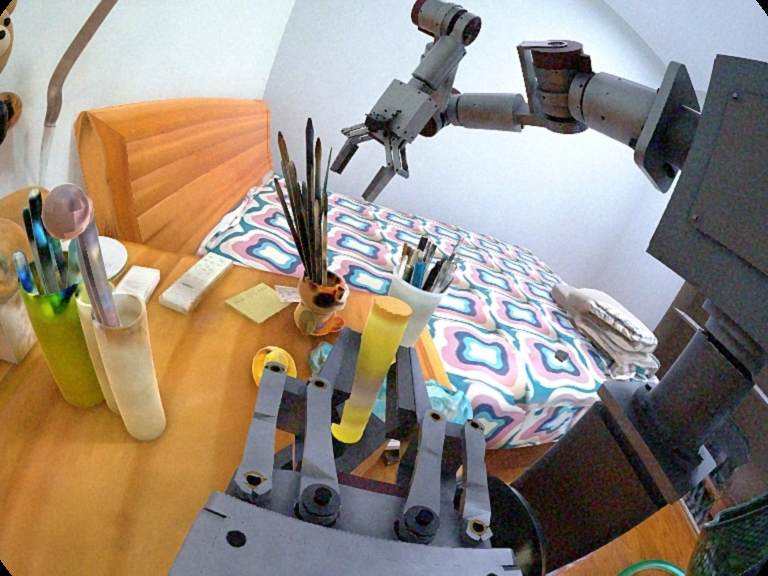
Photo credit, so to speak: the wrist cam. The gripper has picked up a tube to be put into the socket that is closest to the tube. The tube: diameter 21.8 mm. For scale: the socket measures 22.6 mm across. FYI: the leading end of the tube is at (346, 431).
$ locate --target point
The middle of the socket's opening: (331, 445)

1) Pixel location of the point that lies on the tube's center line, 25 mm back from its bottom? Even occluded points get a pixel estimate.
(355, 407)
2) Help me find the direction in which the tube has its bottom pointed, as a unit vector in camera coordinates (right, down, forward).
[-0.31, 0.89, 0.34]
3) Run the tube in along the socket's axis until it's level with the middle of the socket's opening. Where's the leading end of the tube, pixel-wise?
(340, 444)
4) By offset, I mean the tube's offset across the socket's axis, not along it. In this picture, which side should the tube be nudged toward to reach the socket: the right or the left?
It should be nudged toward the left.
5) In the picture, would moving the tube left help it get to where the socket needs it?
Yes
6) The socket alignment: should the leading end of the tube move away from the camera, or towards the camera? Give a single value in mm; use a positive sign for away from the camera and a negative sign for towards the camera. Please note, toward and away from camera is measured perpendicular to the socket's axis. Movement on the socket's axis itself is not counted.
-4.4
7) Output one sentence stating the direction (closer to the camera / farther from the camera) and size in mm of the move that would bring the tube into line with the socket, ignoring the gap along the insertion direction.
Move it 4.4 mm closer to the camera.
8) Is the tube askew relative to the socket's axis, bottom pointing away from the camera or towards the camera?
towards
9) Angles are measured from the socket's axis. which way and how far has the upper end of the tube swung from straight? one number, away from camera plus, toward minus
+7°
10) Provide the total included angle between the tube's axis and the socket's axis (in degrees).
8
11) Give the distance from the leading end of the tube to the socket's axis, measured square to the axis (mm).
7.5
